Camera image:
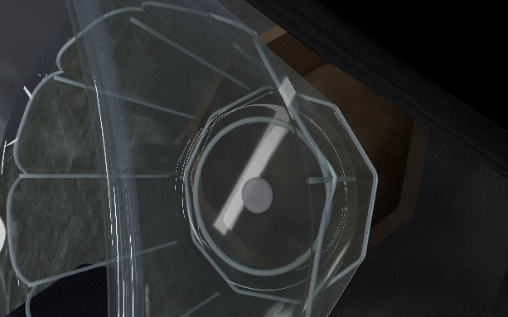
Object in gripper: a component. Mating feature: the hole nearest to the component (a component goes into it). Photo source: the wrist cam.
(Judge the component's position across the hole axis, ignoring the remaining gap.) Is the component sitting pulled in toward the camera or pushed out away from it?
Pushed out away from the camera, 1.1 mm.
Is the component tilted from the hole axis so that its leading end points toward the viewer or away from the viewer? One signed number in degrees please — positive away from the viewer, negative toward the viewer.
-1
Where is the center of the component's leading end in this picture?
[269, 193]
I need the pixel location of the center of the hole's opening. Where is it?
[290, 142]
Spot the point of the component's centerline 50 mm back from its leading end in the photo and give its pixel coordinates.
[143, 209]
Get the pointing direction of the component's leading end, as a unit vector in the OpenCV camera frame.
[0.49, 0.03, 0.87]
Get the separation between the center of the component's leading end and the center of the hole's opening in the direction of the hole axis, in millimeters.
6.2 mm
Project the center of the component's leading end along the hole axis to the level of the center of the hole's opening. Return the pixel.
[278, 193]
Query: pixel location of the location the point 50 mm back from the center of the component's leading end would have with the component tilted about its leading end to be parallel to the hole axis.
[149, 190]
